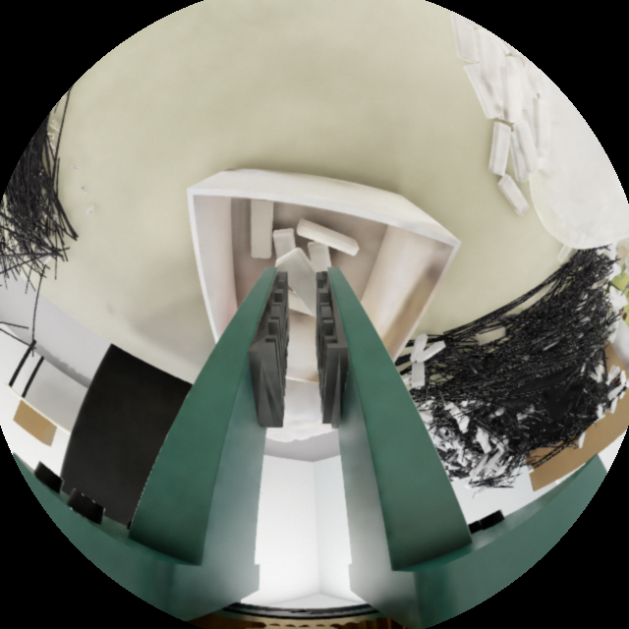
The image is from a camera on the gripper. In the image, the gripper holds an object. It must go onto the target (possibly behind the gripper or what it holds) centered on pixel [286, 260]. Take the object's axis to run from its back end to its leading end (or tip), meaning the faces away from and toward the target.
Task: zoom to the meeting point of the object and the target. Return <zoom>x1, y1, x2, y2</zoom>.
<zoom>200, 150, 380, 330</zoom>
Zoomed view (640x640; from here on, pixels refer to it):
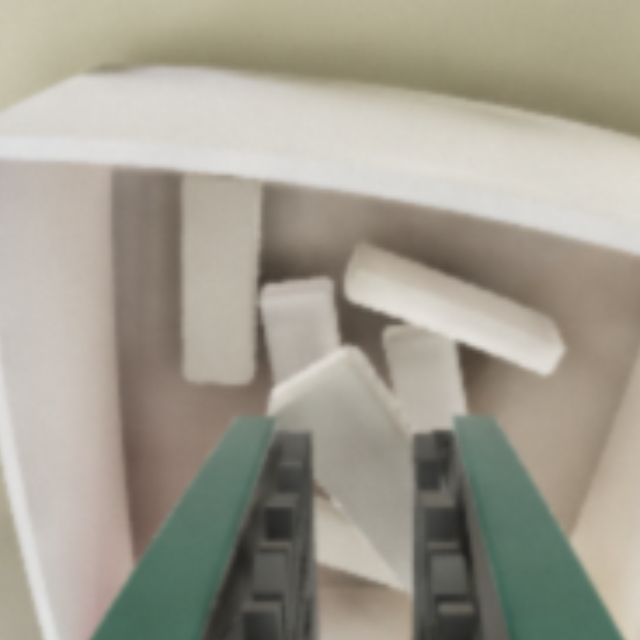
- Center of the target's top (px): (309,390)
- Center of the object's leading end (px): (394,478)
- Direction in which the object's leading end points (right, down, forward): [-0.04, -0.65, 0.76]
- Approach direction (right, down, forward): [-0.04, -0.68, 0.73]
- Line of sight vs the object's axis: 33 degrees
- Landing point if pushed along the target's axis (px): (386,332)
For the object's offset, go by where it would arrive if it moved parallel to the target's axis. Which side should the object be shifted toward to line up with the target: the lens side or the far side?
the far side
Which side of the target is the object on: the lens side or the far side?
the lens side
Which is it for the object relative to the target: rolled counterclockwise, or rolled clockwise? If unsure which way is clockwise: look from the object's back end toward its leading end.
Counterclockwise
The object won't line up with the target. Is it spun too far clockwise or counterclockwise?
It's spun 26° too far counterclockwise.
